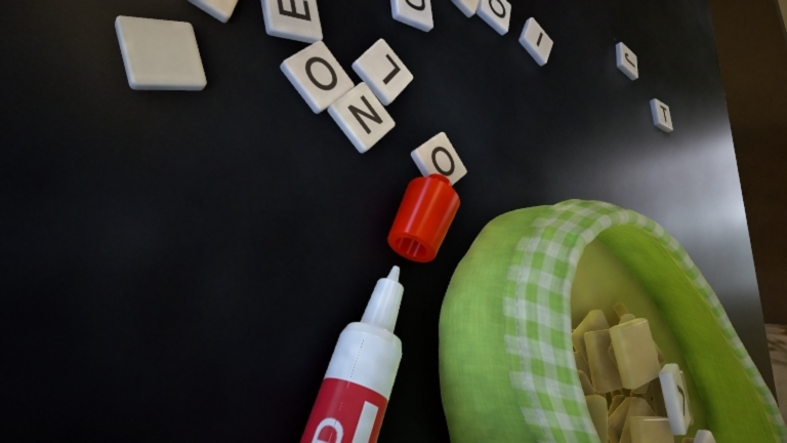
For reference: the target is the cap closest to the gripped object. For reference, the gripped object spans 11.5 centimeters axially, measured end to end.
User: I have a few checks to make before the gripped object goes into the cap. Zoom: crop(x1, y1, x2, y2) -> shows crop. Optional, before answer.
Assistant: crop(300, 190, 460, 350)
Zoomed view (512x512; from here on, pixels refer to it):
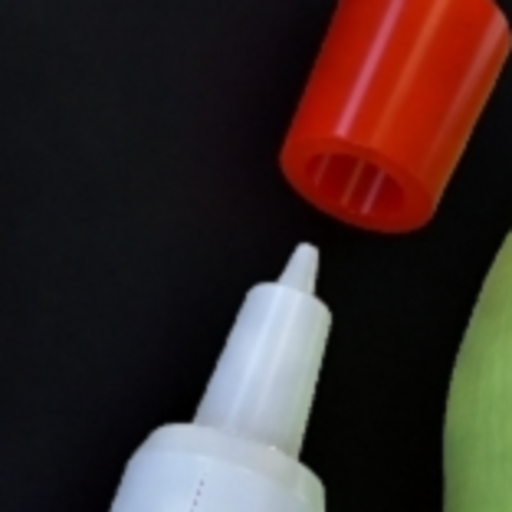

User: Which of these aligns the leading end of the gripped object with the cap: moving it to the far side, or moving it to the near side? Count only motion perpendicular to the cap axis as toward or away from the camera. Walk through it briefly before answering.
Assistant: Leading end at (308, 247), cap at (355, 185)
Gap along the axis ≈ 9.0 mm
Pushed straight in, it lands at (342, 171)
Its miss has a component of 7.8 px to the near side
Scale that way ≈ 4.99 px/mm
Offset = 7.8 / 4.99 = 1.6 mm
Final answer: Far side

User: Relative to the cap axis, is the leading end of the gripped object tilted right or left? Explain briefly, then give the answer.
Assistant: Leading end at (308, 247)
20 mm back along its center line: (244, 441)
If it were straight, that would be at (227, 434)
The difference has a component of 18.9 px right
At about 11.37 px/mm, that's 18.9 / 11.37 = 1.7 mm
Its tail end leans asin(1.7 / 20) = 5° that way, so its leading end points left
Final answer: Left

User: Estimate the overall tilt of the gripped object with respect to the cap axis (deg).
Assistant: 5°
